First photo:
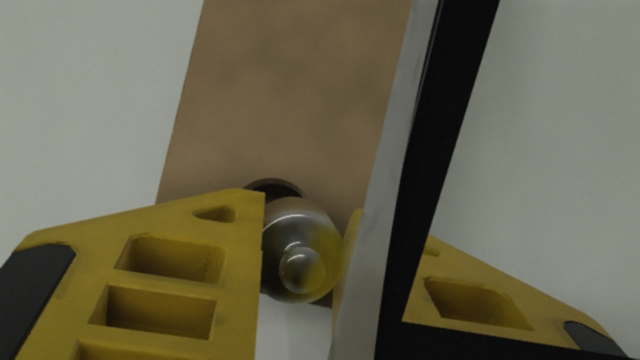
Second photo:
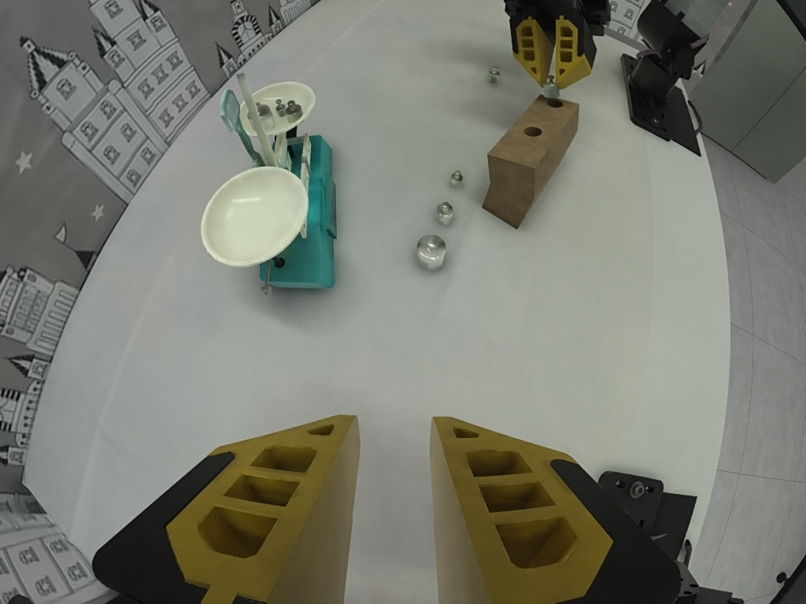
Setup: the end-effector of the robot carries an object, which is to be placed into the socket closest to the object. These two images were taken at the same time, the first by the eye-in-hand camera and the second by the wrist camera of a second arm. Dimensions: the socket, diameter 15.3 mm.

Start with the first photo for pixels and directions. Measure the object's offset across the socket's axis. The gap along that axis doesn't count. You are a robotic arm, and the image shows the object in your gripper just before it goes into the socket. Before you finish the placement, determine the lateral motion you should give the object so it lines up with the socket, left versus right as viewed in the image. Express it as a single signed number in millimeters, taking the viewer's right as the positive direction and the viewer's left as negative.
-3.4 mm
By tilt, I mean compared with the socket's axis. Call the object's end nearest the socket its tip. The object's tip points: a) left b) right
a
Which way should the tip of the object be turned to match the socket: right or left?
Right
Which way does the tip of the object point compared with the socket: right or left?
Left
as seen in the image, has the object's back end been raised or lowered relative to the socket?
it's been lowered.
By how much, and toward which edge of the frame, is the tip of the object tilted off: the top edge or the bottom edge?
13° toward the top edge
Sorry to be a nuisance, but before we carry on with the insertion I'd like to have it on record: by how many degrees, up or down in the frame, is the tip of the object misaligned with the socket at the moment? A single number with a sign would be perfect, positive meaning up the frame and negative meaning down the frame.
+13°
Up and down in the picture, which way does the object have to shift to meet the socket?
Up
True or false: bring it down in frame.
False
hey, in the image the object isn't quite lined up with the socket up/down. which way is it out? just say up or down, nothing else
down
